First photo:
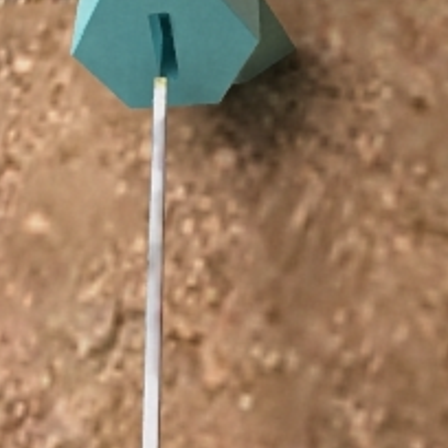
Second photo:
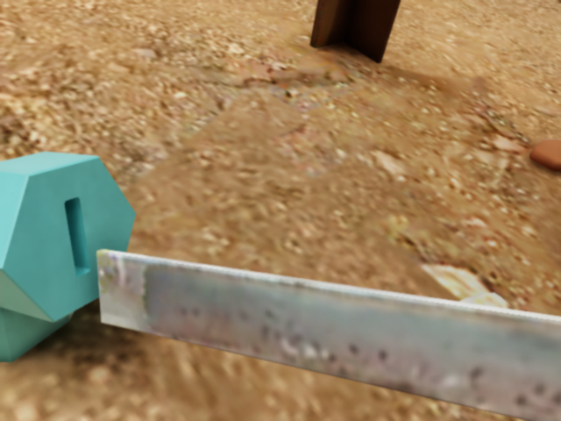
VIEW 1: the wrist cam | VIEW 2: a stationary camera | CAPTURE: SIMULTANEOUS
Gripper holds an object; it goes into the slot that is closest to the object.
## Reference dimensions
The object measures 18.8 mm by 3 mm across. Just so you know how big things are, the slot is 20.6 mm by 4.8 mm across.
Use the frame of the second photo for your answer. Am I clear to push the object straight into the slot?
No. Roll the object 7° anticlockwise, as seen from its rear end. Move the object 11 mm toward the top of the picture and 4 mm toward the viewer. Then slide it straight in.
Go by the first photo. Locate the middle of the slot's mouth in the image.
[164, 47]
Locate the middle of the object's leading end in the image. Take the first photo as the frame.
[160, 107]
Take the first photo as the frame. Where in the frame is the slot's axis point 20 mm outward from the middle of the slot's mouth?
[161, 105]
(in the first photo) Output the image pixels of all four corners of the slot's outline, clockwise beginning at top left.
[147, 13], [169, 12], [180, 79], [159, 81]
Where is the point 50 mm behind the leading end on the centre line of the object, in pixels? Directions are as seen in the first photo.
[156, 272]
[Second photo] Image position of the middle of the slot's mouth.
[77, 237]
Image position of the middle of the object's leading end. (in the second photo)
[102, 286]
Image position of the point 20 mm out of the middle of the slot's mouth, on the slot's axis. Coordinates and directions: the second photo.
[137, 248]
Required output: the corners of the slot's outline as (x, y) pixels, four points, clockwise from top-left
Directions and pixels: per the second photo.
[63, 201], [79, 196], [90, 270], [76, 277]
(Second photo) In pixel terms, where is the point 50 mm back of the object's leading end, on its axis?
[277, 319]
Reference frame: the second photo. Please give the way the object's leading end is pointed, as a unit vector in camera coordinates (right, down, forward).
[-0.89, -0.08, 0.45]
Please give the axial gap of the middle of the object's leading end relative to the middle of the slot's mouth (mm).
8 mm
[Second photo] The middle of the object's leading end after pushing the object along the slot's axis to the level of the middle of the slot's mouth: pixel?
[78, 280]
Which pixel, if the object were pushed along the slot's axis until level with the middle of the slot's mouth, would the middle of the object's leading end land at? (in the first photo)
[162, 83]
